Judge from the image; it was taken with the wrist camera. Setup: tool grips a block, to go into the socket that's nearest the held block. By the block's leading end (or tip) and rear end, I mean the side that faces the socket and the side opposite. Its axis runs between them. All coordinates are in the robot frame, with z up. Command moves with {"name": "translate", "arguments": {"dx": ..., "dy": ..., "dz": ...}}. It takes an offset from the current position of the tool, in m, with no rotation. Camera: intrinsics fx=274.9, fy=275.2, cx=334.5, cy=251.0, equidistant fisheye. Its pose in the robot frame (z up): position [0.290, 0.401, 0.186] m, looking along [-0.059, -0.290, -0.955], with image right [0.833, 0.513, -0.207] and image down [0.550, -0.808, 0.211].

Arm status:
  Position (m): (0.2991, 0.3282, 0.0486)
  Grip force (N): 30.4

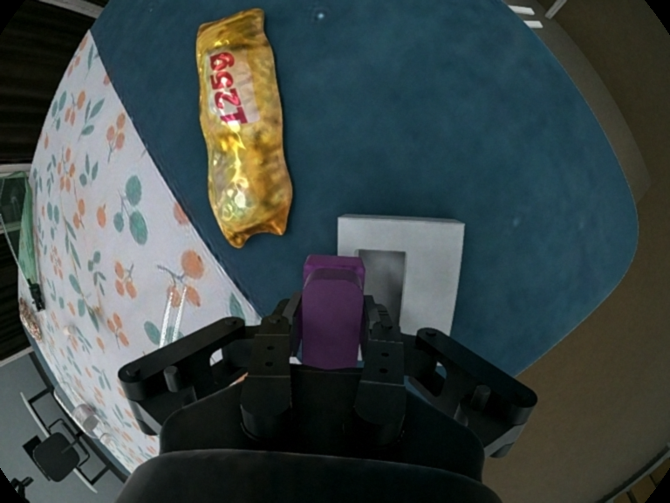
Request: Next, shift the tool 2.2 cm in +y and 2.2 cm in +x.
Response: {"name": "translate", "arguments": {"dx": 0.0220, "dy": 0.0220, "dz": 0.0000}}
